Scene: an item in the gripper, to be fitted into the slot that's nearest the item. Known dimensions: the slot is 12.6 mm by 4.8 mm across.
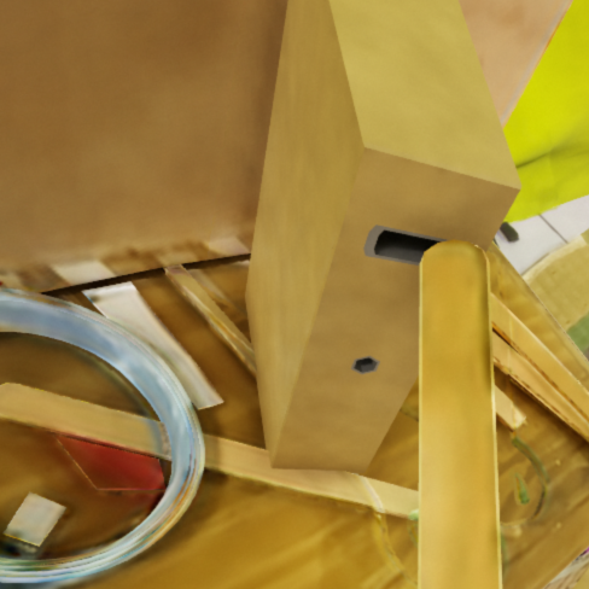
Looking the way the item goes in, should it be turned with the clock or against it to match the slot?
With it
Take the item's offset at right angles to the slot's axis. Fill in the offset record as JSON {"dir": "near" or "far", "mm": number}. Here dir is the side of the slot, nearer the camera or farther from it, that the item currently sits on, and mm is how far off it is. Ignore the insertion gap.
{"dir": "near", "mm": 7.7}
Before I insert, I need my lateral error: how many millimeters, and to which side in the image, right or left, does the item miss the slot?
6.0 mm, right
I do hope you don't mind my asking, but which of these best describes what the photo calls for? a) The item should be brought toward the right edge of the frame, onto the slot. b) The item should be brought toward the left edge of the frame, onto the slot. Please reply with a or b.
b
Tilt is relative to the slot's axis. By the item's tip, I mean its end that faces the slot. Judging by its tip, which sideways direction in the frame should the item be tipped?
Left
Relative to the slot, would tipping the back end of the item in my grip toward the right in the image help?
Yes
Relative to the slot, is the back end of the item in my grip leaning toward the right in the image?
No
